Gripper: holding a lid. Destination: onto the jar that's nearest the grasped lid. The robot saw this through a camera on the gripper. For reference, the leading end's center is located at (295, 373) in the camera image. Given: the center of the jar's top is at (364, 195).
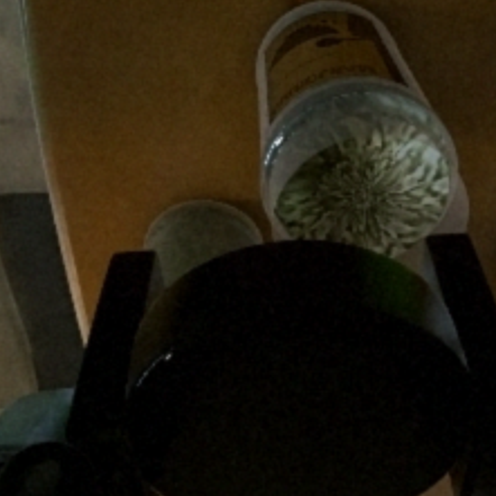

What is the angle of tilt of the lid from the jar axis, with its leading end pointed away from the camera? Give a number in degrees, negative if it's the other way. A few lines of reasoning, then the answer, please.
Leading end at (295, 373)
10 mm back along its center line: (301, 430)
If it were straight, that would be at (301, 431)
The difference has a component of 1.1 px toward the camera
At about 4.88 px/mm, that's 1.1 / 4.88 = 0.2 mm
Its tail end leans asin(0.2 / 10) = 1° that way, so its leading end points away from the camera
Answer: 1
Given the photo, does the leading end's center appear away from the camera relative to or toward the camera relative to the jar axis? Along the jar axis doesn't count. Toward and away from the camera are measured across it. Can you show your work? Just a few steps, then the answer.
Leading end at (295, 373), jar at (364, 195)
Gap along the axis ≈ 56.4 mm
Pushed straight on, it lands at (278, 167)
Its miss has a component of 43.2 px toward the camera
Scale that way ≈ 4.12 px/mm
Offset = 43.2 / 4.12 = 10.5 mm
Answer: toward
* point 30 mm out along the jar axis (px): (388, 285)
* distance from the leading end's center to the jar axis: 19.5 mm
